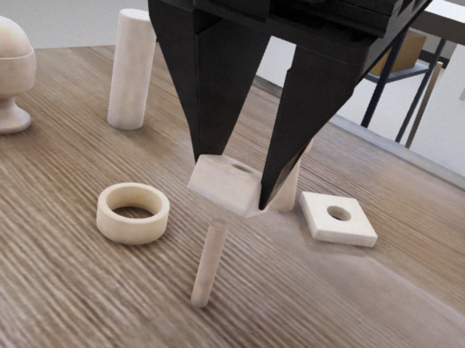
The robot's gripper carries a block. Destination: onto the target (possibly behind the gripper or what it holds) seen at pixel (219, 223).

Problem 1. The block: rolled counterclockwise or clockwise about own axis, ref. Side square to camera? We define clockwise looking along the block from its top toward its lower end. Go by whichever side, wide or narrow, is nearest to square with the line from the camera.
clockwise
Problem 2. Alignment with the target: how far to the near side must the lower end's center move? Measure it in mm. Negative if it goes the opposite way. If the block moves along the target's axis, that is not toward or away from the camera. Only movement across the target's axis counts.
3.2
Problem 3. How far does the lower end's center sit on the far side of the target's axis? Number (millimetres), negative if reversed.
3.2
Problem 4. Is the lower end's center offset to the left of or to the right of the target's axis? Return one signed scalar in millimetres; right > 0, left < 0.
0.7
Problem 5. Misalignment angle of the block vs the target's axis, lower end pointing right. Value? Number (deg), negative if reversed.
-8
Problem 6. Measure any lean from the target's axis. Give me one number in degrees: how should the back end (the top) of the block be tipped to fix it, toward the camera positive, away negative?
+19°
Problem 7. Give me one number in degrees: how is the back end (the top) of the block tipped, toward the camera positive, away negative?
-19°
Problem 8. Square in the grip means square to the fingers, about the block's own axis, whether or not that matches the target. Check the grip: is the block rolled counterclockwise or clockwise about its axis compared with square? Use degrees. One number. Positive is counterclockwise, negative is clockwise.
0
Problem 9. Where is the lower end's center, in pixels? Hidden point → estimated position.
[227, 200]
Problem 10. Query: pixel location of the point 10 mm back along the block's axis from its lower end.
[236, 179]
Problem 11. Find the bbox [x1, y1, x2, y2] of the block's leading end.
[184, 184, 267, 218]
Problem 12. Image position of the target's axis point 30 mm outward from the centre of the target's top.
[234, 167]
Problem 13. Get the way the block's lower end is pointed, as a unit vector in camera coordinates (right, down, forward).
[-0.38, 0.91, 0.18]
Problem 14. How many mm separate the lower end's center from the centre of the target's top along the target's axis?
11.4 mm
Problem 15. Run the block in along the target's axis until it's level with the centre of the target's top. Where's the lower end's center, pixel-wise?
[222, 220]
